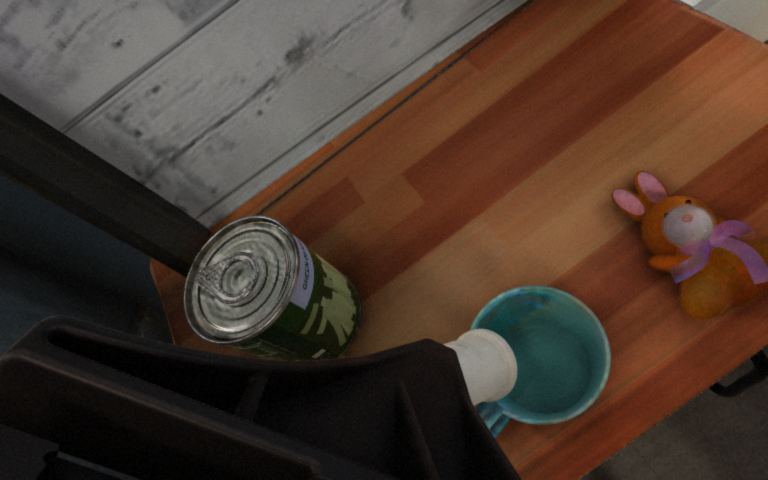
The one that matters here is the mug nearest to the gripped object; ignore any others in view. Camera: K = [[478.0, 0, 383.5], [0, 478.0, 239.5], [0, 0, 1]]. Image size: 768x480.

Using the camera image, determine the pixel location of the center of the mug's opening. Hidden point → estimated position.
(534, 350)

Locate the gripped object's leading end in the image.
(485, 363)

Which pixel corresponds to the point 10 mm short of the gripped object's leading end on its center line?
(472, 368)

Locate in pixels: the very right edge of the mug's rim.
(604, 344)

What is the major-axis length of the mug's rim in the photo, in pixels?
138 px

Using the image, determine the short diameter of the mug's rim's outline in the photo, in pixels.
128 px

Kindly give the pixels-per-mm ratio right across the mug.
2.4

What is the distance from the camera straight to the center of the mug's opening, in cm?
21.8 cm

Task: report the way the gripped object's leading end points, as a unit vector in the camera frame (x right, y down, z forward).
[0.68, -0.01, 0.74]

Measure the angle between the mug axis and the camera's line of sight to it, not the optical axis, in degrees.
13°

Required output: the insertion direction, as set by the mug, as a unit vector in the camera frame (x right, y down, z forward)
[0.37, 0.41, 0.83]

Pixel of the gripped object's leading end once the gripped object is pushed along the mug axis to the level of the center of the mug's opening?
(489, 367)

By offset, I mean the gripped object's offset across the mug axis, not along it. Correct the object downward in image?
No

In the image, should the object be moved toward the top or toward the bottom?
Top

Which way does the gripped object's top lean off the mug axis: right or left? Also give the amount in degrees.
left, 23°

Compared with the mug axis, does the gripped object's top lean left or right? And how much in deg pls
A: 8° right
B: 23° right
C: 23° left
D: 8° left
C

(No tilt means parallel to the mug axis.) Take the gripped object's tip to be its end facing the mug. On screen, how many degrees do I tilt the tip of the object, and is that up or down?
20°, down

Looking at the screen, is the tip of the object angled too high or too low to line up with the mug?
Too high
